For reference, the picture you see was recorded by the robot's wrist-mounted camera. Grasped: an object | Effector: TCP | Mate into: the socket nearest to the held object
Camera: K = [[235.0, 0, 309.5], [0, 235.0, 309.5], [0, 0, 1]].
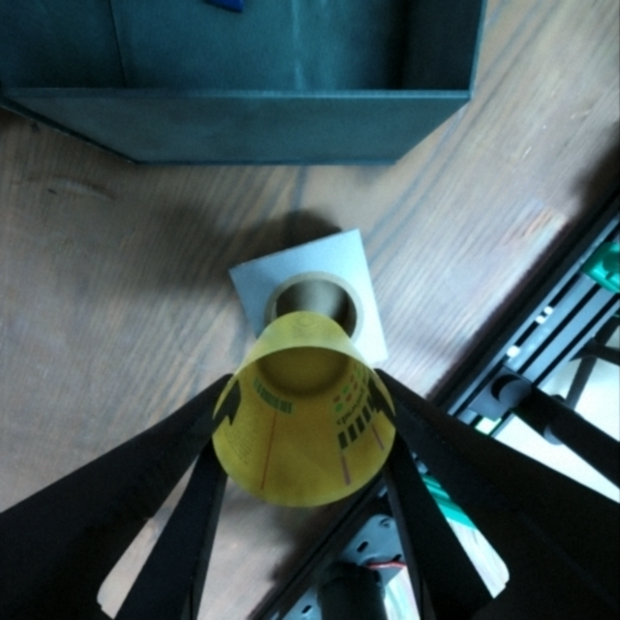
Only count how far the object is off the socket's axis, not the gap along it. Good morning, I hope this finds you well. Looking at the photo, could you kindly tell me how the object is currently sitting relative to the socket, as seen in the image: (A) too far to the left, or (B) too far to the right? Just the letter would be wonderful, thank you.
A
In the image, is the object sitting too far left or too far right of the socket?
Left
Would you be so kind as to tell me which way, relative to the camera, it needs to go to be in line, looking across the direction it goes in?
Toward the camera
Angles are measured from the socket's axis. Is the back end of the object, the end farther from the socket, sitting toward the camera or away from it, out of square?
Toward the camera
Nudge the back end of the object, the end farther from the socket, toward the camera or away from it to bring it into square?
Away from it
